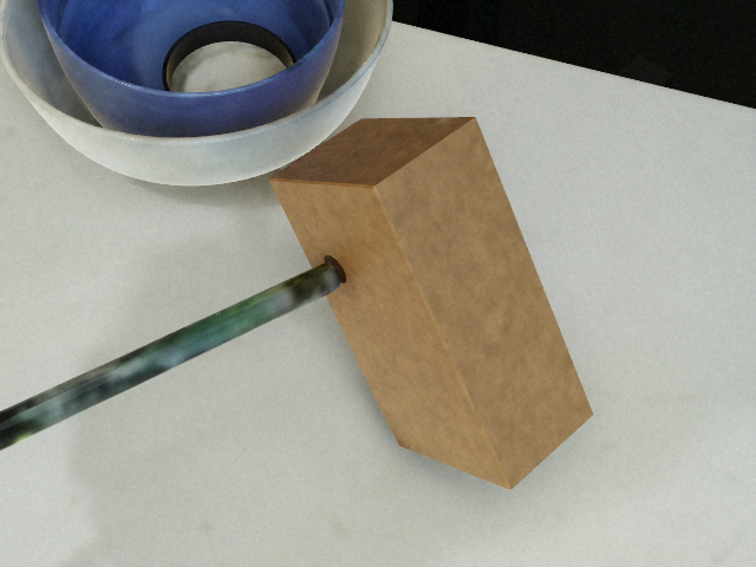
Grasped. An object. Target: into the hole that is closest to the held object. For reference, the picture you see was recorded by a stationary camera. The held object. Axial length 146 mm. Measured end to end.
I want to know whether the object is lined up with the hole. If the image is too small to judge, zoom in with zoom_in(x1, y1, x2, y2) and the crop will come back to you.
zoom_in(230, 220, 370, 360)
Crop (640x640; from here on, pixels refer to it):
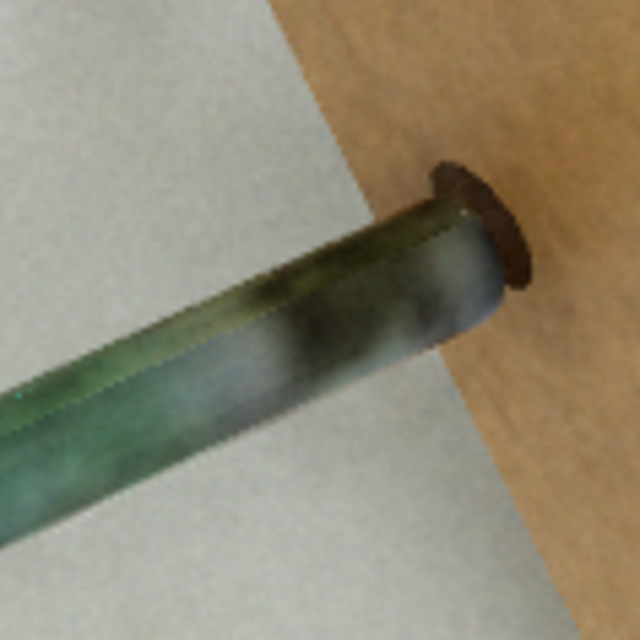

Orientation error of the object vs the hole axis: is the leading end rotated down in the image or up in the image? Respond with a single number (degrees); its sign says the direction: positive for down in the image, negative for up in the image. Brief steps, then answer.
Leading end at [473, 252]
30 mm back along its center line: [69, 439]
If it were straight, that would be at [90, 524]
The difference has a component of 81.5 px up in the image
At about 17.2 px/mm, that's 81.5 / 17.2 = 4.7 mm
Its rear end leans asin(4.7 / 30) = 9° that way, so its leading end points down in the image
=> 9

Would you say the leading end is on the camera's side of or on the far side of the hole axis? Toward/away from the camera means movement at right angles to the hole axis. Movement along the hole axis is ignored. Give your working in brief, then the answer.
Leading end at [473, 252], hole at [481, 225]
Gap along the axis ≈ 0.8 mm
Pushed straight in, it lands at [483, 245]
Its miss has a component of 10.5 px away from the camera
Scale that way ≈ 6.71 px/mm
Offset = 10.5 / 6.71 = 1.6 mm
=> far side

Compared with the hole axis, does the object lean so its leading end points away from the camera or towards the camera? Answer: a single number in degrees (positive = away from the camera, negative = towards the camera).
8

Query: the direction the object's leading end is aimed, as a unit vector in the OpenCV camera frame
[0.75, -0.37, 0.55]

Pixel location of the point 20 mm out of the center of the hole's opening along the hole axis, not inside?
[229, 404]

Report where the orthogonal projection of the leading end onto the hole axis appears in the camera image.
[472, 232]
